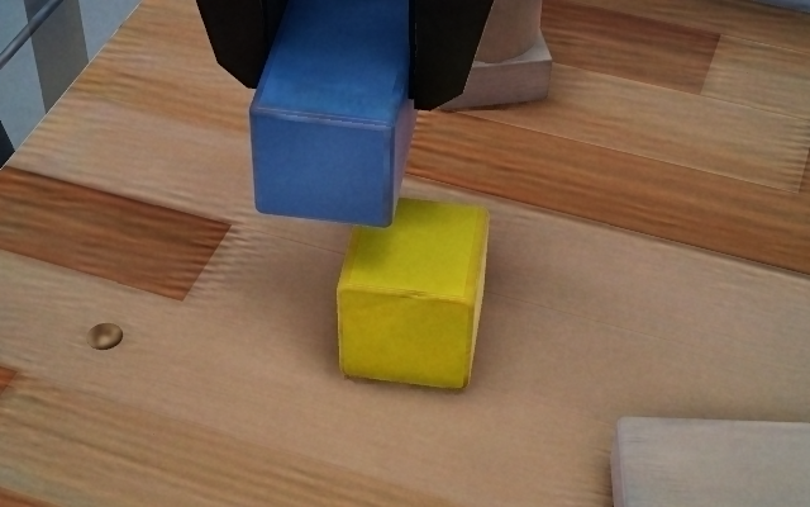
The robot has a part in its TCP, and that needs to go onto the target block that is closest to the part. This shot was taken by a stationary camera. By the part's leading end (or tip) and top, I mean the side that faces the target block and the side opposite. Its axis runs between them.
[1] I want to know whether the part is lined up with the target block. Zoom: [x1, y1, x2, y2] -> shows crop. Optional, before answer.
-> [120, 0, 600, 480]
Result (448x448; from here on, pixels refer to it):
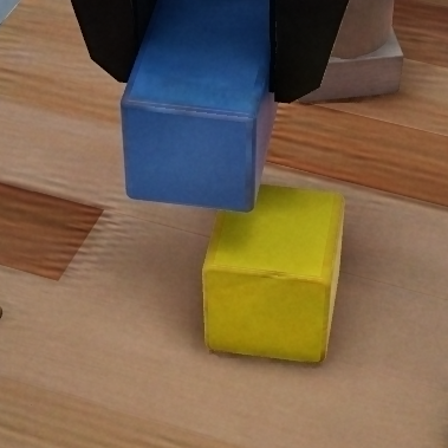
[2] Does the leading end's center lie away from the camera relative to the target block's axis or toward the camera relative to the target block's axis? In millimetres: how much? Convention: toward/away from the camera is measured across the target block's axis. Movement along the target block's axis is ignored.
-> Away, 23 mm
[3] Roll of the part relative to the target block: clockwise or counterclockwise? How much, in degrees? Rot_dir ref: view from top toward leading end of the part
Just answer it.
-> 0°
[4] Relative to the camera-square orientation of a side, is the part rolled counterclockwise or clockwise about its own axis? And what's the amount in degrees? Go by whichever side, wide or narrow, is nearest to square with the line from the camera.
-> Clockwise, 11°
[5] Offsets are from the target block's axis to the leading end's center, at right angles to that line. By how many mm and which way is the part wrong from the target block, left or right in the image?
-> 15 mm left
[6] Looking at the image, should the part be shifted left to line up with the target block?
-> No
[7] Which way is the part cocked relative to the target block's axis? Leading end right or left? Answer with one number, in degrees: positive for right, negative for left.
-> -1
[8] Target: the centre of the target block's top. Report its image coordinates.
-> (275, 227)
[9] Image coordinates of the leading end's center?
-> (212, 122)
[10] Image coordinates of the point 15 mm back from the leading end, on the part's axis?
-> (212, 73)
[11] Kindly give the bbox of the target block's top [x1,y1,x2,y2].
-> [201, 176, 345, 282]
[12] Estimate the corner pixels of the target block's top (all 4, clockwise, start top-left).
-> (225, 176), (345, 190), (329, 282), (201, 267)
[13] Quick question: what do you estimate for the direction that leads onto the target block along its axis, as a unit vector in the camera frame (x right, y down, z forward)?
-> [-0.01, 0.71, 0.71]
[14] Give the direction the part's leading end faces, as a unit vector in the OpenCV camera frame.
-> [-0.02, 0.71, 0.70]
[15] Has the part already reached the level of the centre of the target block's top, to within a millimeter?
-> No
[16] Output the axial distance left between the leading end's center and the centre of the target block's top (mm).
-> 12 mm
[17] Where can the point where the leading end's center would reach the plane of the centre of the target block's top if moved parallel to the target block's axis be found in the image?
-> (213, 160)
